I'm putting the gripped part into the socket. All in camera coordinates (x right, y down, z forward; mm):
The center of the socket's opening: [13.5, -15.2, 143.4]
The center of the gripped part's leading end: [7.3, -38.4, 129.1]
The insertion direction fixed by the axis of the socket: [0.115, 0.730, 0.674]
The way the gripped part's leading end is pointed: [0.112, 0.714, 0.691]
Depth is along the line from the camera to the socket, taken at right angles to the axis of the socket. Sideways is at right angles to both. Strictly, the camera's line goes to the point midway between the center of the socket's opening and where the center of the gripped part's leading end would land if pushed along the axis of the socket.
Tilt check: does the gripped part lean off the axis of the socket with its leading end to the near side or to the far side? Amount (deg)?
Far side, 1.3°

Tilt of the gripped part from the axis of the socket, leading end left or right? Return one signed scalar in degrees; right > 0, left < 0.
-0.2

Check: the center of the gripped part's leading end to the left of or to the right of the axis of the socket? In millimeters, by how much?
Left, 3.1 mm

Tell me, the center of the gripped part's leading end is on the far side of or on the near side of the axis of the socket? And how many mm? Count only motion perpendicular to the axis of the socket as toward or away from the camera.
Far side, 5.2 mm
